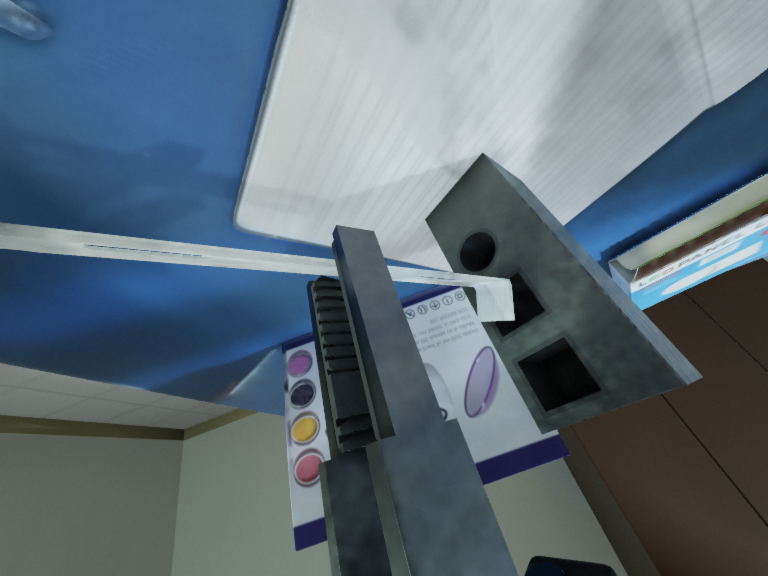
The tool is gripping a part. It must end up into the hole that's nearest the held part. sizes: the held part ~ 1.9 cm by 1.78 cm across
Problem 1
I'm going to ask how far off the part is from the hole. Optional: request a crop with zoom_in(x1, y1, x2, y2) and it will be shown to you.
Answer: zoom_in(360, 190, 570, 400)
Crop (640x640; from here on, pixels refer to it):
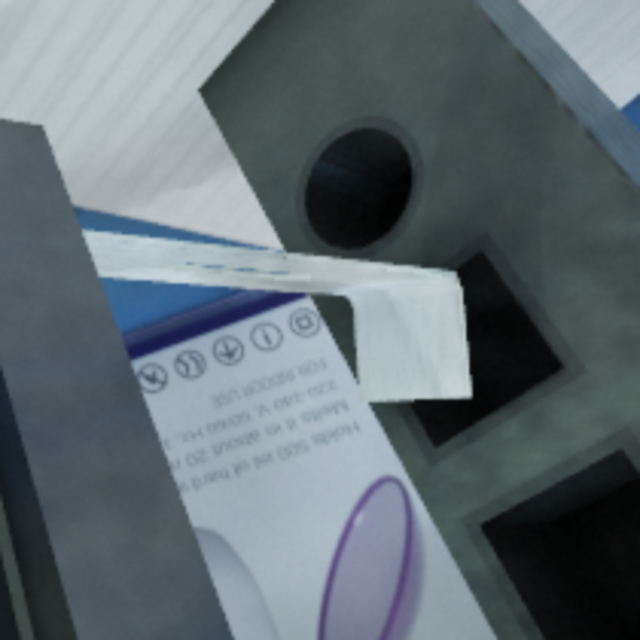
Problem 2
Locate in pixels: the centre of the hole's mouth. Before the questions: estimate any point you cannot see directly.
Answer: (458, 349)
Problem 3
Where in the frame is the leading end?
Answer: (409, 340)
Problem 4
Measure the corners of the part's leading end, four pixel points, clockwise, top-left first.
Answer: (355, 290), (460, 272), (471, 397), (363, 401)
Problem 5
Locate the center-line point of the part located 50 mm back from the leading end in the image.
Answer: (139, 328)
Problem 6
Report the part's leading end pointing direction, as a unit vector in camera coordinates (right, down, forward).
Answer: [0.86, 0.05, 0.52]
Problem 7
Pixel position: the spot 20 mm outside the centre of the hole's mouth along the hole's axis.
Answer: (386, 336)
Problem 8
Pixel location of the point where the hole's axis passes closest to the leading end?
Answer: (413, 341)
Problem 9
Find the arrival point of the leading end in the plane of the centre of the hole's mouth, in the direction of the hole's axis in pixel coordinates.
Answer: (453, 348)
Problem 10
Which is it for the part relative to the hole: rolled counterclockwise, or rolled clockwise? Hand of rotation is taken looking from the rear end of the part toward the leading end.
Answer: Clockwise
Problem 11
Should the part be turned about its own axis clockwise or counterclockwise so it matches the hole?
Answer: Counterclockwise
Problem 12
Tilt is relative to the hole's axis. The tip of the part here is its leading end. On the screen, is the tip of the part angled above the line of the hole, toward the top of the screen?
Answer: Yes
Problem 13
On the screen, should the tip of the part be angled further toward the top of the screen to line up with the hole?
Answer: No
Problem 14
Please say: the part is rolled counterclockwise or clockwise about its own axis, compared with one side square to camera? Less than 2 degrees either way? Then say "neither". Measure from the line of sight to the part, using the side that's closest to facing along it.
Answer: Counterclockwise
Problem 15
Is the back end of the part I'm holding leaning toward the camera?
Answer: No.
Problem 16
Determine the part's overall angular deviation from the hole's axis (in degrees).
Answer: 8 degrees
